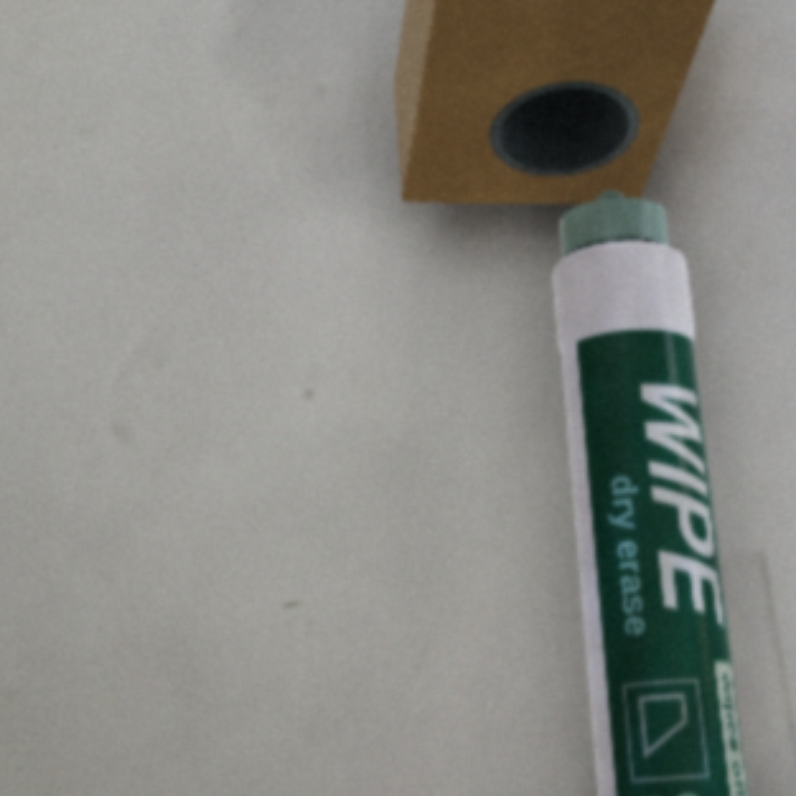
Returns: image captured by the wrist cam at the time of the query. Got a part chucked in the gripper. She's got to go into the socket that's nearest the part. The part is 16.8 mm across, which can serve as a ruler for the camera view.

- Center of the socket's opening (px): (564, 130)
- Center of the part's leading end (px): (609, 191)
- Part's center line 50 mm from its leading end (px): (650, 589)
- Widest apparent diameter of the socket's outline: 131 px
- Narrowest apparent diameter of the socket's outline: 80 px
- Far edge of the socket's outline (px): (571, 169)
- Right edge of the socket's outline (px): (629, 119)
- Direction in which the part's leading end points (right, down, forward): [-0.06, -0.91, 0.42]
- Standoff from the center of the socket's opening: 10.7 mm
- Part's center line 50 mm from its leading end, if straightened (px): (674, 561)
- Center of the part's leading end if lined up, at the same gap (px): (574, 195)
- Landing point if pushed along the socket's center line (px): (598, 126)
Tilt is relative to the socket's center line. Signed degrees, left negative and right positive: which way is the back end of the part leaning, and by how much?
-4°
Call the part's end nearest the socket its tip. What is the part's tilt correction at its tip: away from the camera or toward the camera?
The tip needs 12° away from the camera.
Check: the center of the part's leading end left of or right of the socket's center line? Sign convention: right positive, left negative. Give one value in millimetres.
4.5
